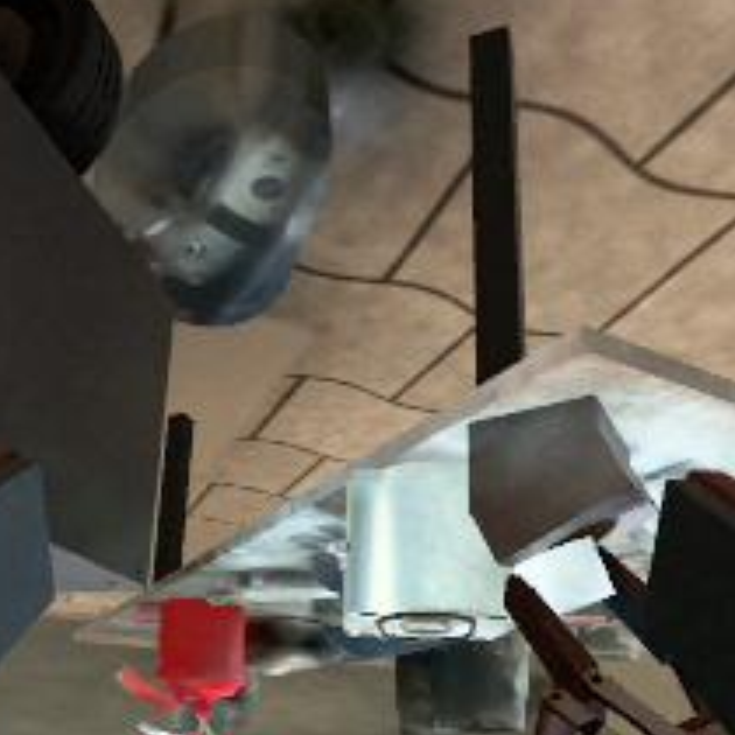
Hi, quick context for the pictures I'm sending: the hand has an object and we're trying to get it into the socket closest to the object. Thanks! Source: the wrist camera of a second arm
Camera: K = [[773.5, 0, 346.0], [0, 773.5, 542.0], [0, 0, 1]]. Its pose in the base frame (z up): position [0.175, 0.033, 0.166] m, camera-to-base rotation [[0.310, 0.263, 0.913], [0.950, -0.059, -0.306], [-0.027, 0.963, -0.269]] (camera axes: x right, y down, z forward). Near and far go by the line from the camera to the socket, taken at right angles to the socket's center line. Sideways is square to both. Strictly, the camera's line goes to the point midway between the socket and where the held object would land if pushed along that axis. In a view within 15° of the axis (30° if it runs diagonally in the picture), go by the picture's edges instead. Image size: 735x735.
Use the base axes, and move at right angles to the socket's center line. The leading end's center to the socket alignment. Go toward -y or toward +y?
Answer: +y

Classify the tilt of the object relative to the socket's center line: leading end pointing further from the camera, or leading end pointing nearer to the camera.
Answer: nearer

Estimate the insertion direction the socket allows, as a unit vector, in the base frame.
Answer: [-0.01, -0.43, -0.90]

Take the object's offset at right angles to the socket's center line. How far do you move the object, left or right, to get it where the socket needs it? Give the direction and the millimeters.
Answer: 12 mm right

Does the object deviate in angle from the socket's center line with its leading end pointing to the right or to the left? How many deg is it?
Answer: 7° right

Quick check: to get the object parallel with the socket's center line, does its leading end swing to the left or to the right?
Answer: left

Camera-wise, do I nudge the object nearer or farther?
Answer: farther

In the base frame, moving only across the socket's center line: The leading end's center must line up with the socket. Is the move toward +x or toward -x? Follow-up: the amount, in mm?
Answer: Unclear from this view: somewhere between 9 mm +x and 37 mm +x. A closer look or another angle would help.

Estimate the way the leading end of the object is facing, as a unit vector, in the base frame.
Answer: [-0.17, -0.33, -0.93]

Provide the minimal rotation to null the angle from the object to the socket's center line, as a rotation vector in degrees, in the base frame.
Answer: [-6, -8, 4]

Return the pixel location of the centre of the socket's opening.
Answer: (575, 543)

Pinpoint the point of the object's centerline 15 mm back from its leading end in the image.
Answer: (564, 583)

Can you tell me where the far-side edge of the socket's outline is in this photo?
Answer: (580, 552)

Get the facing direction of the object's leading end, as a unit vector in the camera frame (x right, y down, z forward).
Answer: [-0.34, -0.92, 0.19]

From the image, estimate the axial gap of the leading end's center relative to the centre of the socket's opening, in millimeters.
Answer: 4

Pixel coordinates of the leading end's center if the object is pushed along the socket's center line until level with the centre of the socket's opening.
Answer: (547, 545)

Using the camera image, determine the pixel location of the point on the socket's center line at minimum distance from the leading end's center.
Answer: (580, 551)
